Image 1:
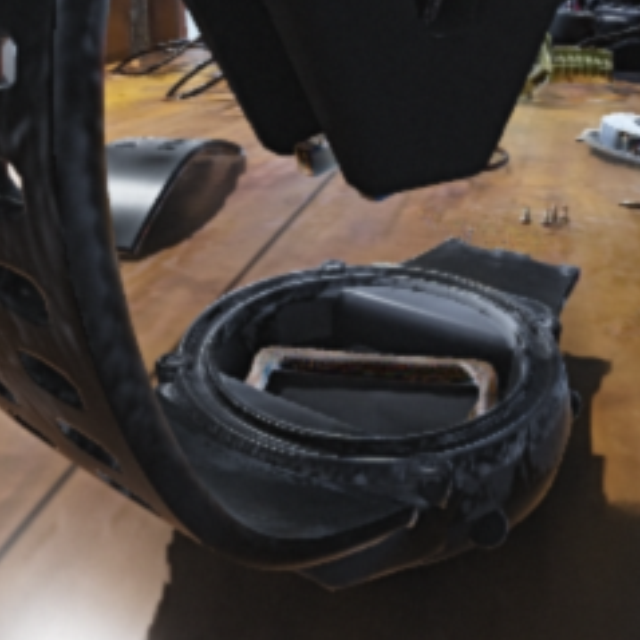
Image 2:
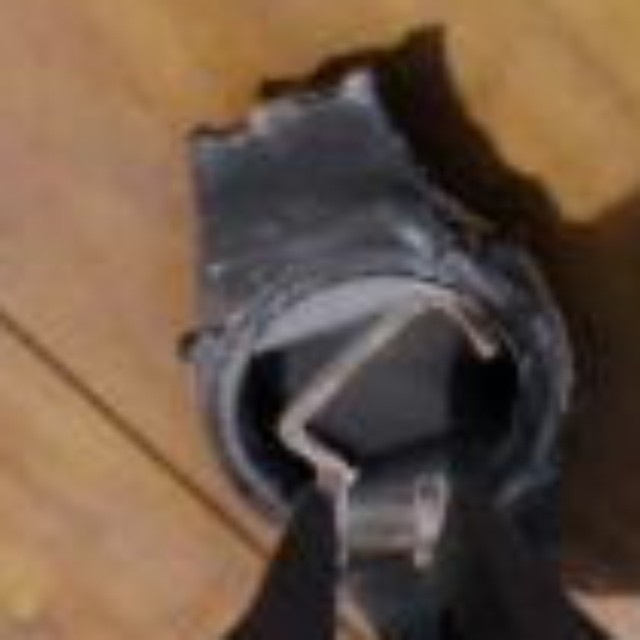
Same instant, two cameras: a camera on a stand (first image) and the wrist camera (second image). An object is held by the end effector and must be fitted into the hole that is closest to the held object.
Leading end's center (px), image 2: (382, 506)

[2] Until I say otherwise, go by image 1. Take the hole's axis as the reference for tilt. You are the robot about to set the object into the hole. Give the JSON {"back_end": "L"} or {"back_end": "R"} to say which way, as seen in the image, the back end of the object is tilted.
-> {"back_end": "L"}

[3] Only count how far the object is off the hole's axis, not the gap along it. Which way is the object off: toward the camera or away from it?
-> Away from the camera, 1.4 mm.

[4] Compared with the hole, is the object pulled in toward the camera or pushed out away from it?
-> Pushed out

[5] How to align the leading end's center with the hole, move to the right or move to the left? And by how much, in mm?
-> Left, 1.3 mm

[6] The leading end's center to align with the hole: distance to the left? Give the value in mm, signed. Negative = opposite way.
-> +1.3
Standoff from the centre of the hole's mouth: 20.9 mm
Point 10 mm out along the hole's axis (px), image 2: (383, 460)
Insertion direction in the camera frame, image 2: [-0.06, -0.38, 0.92]
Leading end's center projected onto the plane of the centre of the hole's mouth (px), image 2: (380, 397)
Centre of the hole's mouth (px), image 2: (382, 410)

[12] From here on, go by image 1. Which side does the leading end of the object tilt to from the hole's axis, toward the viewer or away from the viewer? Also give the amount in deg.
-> Away, 7.9 degrees

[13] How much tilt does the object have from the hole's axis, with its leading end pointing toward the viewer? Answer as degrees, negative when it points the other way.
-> -7.9
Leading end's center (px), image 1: (386, 164)
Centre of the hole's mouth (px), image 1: (370, 342)
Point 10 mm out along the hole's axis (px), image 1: (371, 262)
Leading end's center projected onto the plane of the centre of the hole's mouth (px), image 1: (381, 336)
